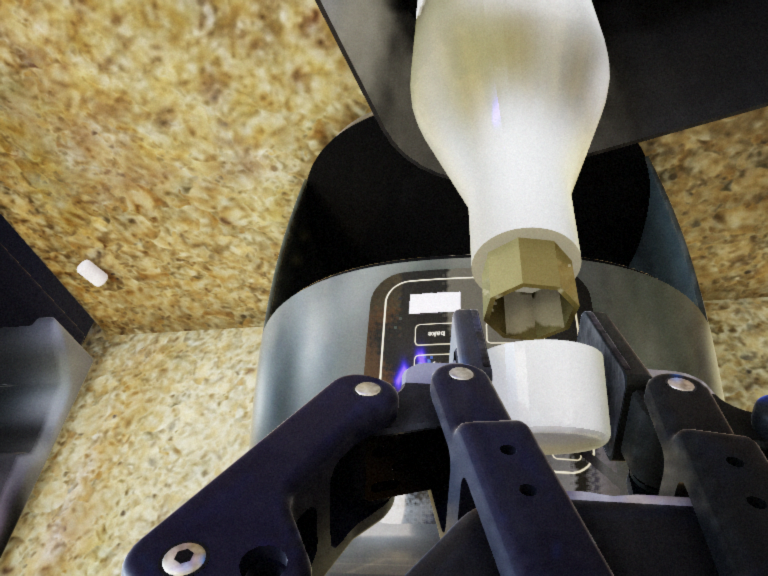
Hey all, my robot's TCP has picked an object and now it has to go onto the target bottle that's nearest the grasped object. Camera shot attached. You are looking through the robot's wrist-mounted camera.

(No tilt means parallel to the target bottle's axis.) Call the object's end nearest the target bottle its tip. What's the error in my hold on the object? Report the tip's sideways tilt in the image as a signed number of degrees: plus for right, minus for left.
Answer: 2°
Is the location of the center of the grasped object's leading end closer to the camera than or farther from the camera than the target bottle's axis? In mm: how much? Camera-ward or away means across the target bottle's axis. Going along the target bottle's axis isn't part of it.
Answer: Closer, 3 mm
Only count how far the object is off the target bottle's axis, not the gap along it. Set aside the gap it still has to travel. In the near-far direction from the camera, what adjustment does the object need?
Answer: Move it farther from the camera.
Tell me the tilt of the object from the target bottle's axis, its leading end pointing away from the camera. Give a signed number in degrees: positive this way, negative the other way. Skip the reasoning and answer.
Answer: -15
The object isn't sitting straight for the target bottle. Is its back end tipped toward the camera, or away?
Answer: Away
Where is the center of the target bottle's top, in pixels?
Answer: (530, 313)
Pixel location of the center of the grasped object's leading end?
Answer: (537, 361)
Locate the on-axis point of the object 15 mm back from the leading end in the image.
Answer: (541, 422)
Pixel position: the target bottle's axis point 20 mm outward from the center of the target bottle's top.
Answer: (537, 376)
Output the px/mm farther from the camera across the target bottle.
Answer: 2.3
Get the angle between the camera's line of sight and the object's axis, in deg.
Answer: 71 deg
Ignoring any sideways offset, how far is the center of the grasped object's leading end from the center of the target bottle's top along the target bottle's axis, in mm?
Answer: 17 mm
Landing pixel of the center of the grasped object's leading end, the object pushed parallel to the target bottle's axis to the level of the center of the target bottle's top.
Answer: (531, 306)
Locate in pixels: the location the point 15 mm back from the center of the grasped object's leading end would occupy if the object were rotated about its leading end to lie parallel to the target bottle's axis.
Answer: (542, 416)
